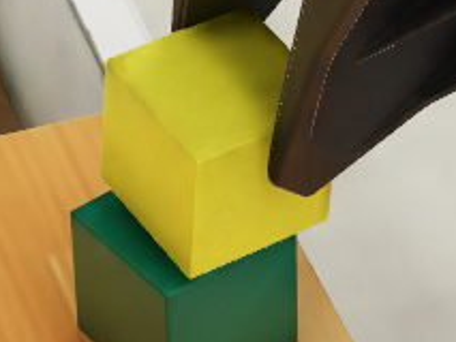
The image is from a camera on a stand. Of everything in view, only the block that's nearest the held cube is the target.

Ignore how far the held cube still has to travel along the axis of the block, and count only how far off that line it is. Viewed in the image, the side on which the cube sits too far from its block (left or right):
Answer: Right
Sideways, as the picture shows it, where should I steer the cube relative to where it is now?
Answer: Further left
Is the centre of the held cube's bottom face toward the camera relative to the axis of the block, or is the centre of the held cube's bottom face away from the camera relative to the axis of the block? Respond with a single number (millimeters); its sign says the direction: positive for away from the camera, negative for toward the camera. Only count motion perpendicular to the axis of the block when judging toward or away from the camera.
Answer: 2.3
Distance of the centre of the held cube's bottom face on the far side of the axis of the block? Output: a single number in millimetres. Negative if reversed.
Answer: 2.3
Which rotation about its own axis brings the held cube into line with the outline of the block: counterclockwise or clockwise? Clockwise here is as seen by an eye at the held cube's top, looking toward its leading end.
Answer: counterclockwise
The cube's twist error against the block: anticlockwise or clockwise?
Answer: The twist error is clockwise.
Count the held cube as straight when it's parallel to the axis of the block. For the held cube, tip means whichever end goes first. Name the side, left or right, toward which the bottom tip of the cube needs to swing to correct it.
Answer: right
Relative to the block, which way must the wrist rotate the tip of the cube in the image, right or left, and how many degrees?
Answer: Right, 4 degrees
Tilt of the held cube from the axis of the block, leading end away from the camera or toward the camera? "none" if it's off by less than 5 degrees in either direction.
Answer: none
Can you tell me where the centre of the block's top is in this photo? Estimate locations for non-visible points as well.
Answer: (182, 217)
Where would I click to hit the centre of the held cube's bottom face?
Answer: (214, 199)
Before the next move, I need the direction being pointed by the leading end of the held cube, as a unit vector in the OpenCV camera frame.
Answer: [-0.05, 0.72, 0.69]
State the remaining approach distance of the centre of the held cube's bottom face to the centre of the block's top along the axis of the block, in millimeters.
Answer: 2.0 mm
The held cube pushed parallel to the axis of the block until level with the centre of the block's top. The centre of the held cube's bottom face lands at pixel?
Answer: (214, 207)
